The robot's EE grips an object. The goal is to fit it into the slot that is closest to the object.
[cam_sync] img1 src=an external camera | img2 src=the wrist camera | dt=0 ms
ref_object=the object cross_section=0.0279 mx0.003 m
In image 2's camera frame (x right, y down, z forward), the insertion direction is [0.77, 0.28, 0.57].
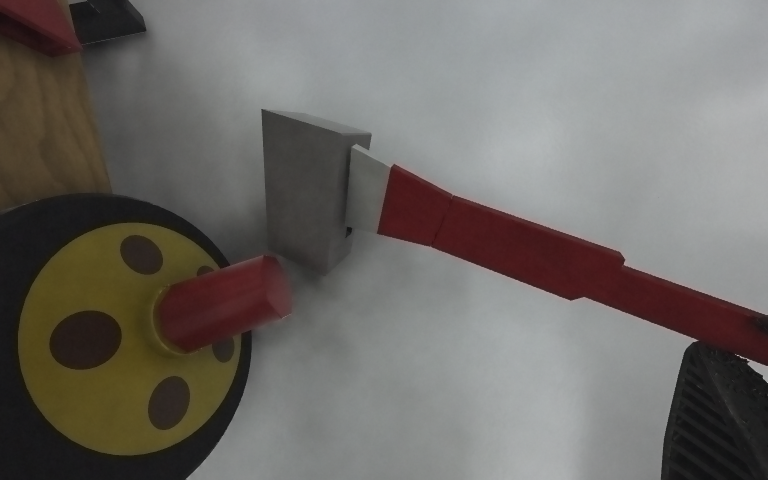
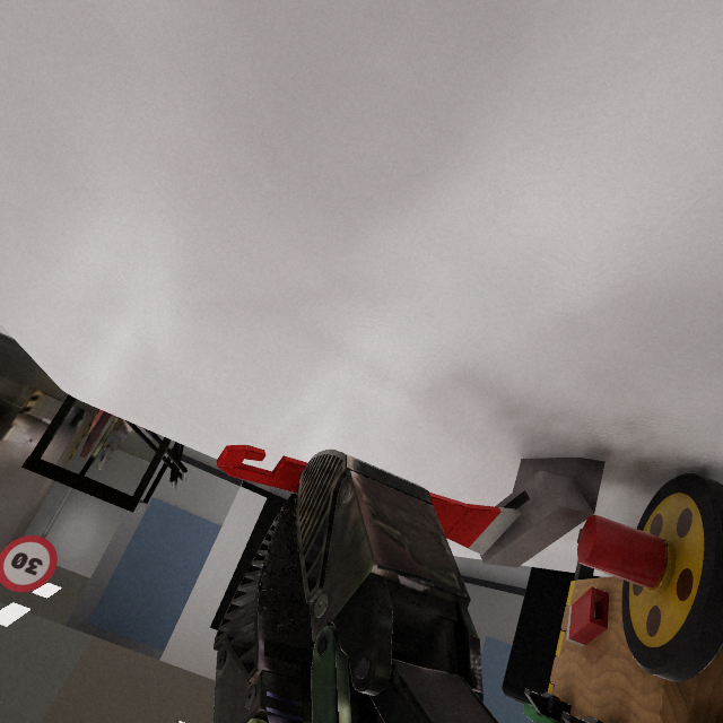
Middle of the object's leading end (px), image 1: (349, 189)
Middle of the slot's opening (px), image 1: (354, 200)
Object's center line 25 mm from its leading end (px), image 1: (424, 217)
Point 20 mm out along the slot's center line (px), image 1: (406, 220)
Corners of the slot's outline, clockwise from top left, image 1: (357, 158), (364, 157), (351, 233), (345, 238)
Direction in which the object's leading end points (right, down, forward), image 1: [-0.92, -0.36, 0.15]
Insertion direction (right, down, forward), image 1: [-0.91, -0.37, 0.21]
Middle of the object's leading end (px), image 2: (500, 532)
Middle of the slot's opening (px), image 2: (504, 512)
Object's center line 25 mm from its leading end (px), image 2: (463, 522)
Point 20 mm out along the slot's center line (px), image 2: (475, 506)
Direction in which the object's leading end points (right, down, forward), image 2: [0.77, 0.34, 0.54]
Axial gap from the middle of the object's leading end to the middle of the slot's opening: 1 mm
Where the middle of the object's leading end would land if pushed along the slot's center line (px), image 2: (501, 532)
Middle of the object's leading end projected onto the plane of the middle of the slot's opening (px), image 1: (346, 188)
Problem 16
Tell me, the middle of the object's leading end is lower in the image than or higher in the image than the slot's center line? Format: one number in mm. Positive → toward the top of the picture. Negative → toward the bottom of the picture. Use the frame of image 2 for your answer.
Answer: -9
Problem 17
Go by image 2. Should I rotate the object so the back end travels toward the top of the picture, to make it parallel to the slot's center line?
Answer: No
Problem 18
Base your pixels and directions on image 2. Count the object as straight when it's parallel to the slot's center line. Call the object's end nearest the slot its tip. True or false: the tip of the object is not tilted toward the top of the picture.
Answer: True
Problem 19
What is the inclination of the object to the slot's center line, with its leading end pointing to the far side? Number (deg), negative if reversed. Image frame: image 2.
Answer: -1.1
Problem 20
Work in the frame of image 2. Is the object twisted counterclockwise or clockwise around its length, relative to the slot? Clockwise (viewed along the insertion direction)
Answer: Counterclockwise
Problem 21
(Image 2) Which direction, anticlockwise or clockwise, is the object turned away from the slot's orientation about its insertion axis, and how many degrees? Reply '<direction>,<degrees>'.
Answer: anticlockwise,11.1
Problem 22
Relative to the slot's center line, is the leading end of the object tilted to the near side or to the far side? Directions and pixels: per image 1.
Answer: Near side
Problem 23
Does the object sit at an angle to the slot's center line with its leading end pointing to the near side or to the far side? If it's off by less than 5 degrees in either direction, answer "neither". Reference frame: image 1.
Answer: neither
